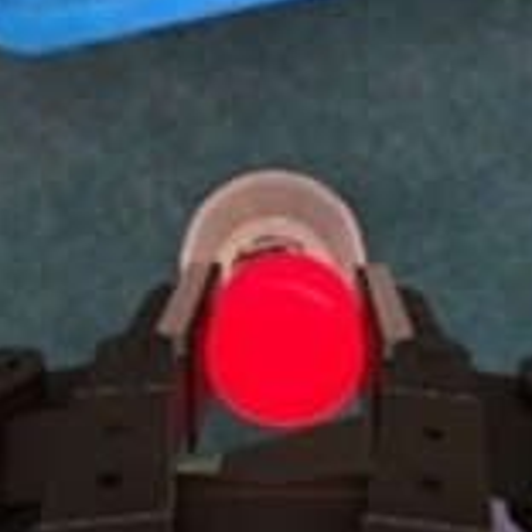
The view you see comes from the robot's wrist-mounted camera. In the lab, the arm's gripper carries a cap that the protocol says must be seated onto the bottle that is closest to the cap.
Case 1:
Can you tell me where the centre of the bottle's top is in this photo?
(273, 286)

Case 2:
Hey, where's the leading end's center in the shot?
(286, 316)

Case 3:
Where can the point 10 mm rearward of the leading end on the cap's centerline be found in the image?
(285, 340)

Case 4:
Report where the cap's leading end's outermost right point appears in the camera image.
(357, 316)

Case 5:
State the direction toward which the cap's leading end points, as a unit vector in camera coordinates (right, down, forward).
[-0.03, -0.25, 0.97]

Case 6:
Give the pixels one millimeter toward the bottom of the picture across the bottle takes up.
4.1

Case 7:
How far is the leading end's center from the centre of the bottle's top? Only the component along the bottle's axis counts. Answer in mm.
Hard to tell from nearly end-on: about 28 to 47 mm. A side view would help.

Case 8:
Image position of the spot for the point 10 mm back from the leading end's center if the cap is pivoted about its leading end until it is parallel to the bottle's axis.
(286, 324)

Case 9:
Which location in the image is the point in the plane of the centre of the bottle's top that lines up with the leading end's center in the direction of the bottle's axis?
(285, 296)

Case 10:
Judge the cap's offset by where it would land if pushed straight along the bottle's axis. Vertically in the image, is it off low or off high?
Low

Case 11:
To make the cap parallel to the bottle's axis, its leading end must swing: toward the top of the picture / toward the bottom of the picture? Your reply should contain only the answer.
down
